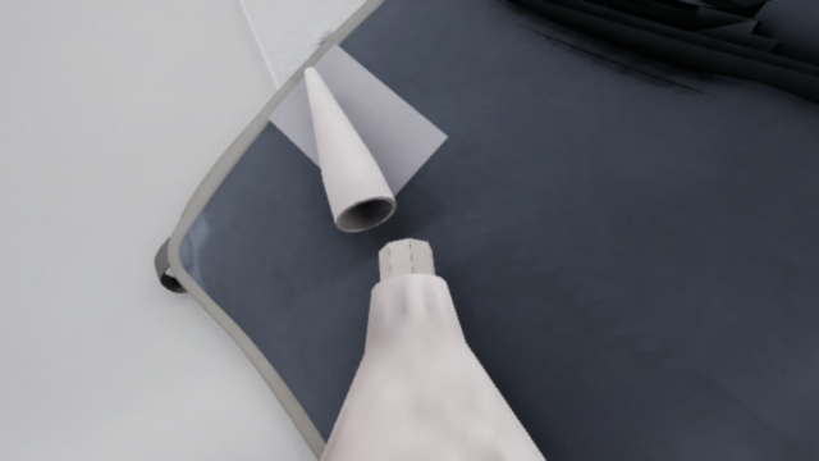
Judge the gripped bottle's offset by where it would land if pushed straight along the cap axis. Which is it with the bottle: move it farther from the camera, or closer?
Move it farther from the camera, 3.8 mm.
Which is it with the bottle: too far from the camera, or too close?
Too close to the camera, 3.8 mm.
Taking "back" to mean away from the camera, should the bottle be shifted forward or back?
back
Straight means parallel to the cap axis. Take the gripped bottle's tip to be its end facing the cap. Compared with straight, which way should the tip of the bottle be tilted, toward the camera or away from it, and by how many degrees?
Toward the camera, 7°
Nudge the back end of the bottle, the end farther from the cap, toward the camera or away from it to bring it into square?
Away from it
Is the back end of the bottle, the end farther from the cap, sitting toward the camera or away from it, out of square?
Toward the camera
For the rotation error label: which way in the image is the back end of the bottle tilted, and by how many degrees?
Left, 16°
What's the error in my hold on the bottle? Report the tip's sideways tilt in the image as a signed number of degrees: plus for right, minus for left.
16°
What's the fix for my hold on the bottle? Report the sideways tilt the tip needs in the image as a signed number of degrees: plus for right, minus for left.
-16°
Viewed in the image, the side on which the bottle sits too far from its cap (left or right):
Right
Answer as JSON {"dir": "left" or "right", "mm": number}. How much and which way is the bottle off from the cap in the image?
{"dir": "right", "mm": 5.1}
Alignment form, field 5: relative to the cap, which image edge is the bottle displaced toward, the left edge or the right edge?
Right edge
